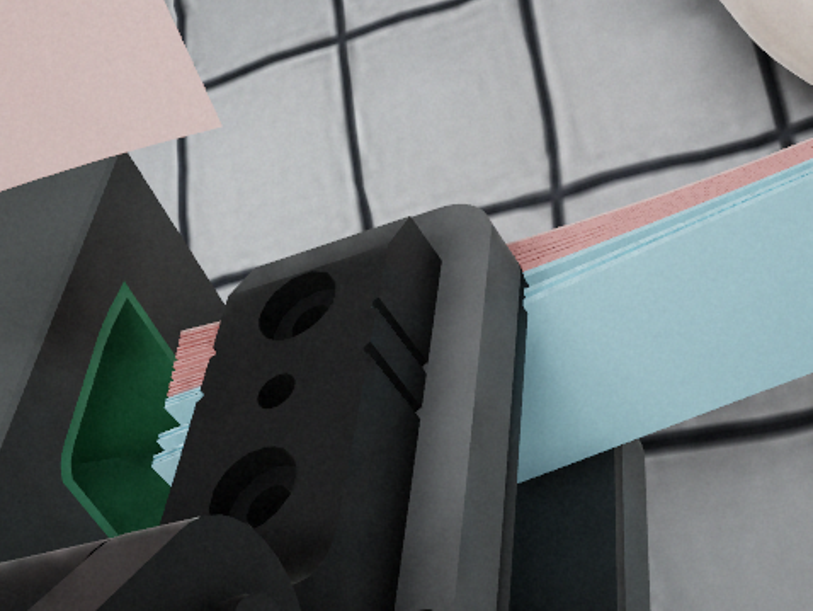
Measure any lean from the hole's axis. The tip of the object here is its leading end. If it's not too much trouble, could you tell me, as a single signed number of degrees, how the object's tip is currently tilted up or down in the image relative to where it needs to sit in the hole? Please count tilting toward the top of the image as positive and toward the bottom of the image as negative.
-8°

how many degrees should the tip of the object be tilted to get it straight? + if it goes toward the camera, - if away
+3°

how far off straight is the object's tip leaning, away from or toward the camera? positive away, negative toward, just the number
+3°

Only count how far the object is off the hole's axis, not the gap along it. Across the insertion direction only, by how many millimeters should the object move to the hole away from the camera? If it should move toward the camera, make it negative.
+2.6 mm

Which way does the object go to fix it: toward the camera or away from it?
Away from the camera, 2.6 mm.

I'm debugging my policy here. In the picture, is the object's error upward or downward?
Downward

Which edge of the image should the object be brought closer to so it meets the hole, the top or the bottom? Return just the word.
top
